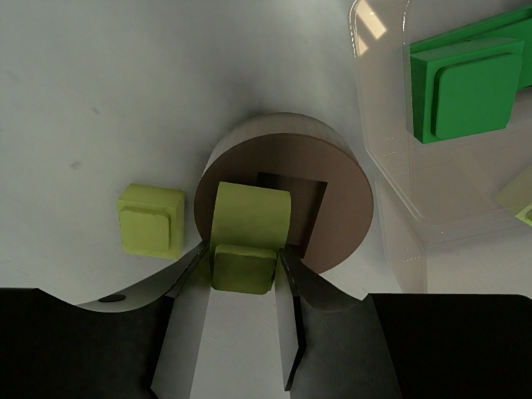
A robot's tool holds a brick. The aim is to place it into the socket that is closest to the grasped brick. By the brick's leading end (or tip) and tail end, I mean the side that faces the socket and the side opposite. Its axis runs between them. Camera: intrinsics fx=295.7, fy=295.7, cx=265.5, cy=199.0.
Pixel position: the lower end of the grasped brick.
(247, 225)
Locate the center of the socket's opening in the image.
(282, 219)
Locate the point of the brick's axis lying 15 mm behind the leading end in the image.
(246, 248)
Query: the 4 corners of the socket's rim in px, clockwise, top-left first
(257, 171), (328, 182), (303, 259), (244, 251)
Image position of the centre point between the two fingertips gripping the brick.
(244, 236)
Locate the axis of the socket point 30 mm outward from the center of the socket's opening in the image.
(285, 262)
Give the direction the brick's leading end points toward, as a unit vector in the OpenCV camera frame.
[0.00, -0.60, 0.80]
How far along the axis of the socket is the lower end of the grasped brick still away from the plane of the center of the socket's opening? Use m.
0.0037 m
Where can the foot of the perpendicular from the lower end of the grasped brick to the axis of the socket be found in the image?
(283, 223)
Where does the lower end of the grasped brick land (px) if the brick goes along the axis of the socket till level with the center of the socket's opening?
(248, 221)
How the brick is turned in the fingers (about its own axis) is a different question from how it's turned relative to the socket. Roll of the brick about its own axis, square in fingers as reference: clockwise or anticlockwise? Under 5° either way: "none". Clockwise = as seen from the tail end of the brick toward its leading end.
Clockwise
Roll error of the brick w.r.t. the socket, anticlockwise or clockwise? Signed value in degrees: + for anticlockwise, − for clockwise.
-1
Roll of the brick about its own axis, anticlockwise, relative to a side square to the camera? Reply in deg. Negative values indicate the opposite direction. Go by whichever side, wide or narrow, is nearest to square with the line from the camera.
-5
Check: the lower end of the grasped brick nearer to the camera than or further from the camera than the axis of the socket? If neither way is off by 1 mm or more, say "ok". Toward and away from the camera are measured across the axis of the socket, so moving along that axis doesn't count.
Further
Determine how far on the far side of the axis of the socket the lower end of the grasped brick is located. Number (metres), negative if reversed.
+0.0019
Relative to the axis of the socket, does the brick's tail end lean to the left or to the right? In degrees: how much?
1° right
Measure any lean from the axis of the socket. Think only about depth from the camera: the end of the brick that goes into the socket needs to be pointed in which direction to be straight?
Away from the camera
